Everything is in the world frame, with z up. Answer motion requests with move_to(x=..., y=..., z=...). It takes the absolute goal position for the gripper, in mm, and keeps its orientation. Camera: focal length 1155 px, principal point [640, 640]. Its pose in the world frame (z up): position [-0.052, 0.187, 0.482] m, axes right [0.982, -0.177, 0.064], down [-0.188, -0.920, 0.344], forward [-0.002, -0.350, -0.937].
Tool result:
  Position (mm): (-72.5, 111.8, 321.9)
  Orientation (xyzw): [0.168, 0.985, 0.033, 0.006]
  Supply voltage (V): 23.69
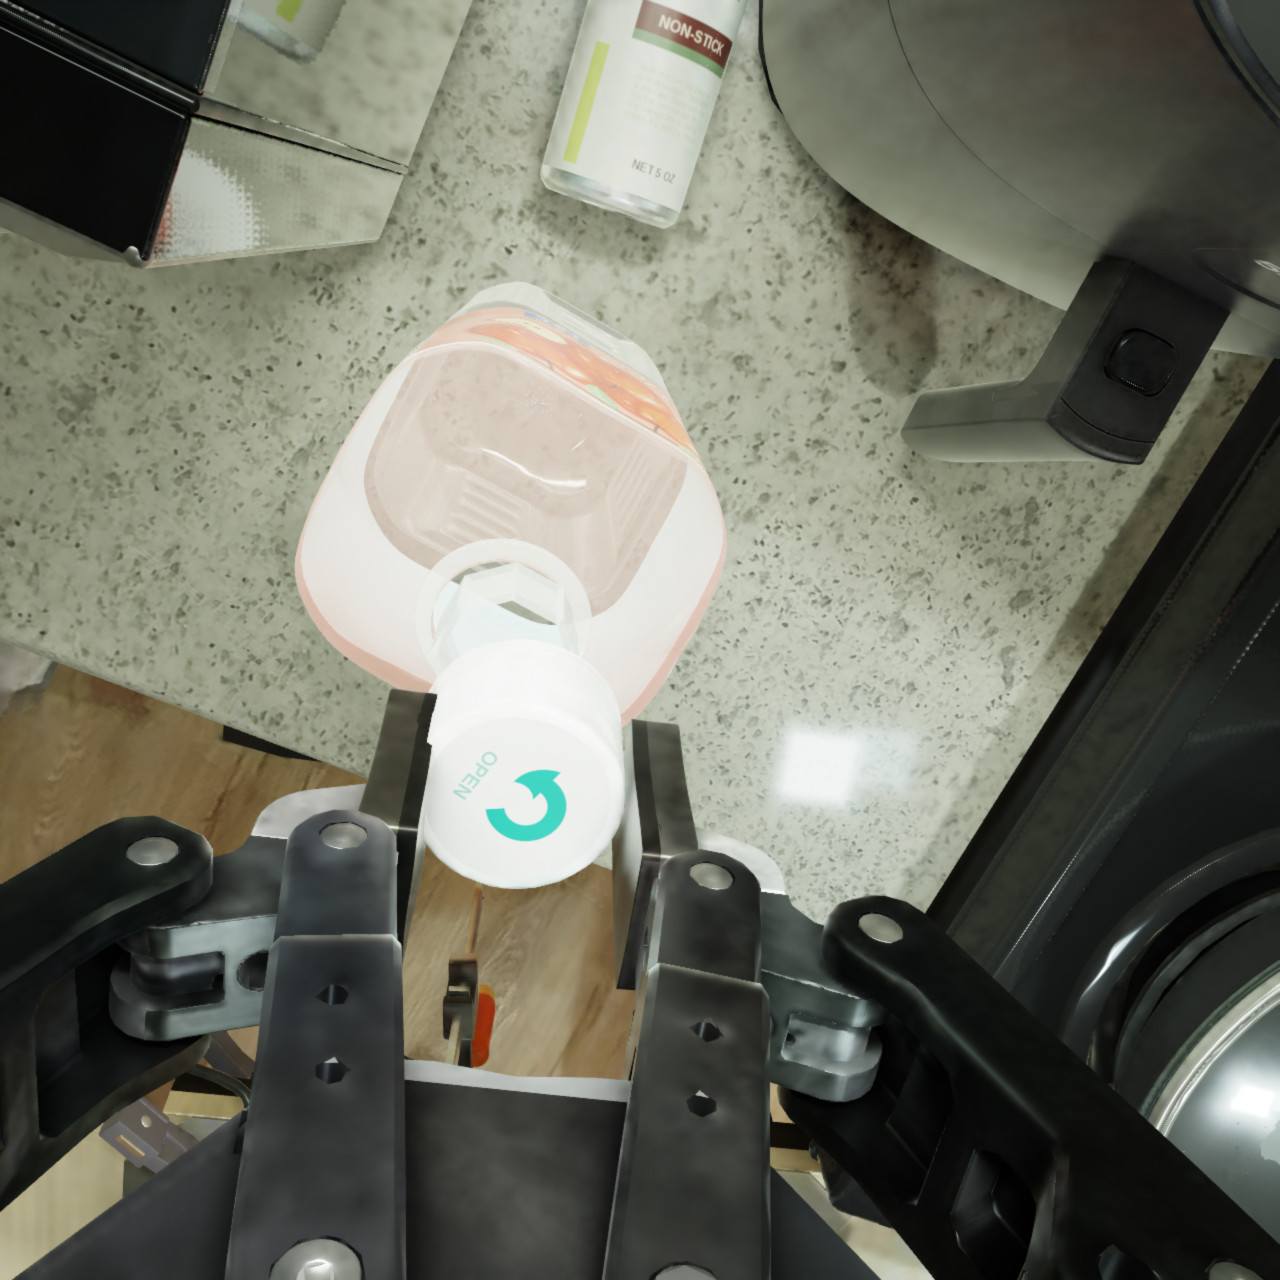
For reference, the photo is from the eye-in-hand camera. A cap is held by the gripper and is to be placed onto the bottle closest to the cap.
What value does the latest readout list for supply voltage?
23.69 V
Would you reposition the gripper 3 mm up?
move_to(x=-72.5, y=111.8, z=324.9)
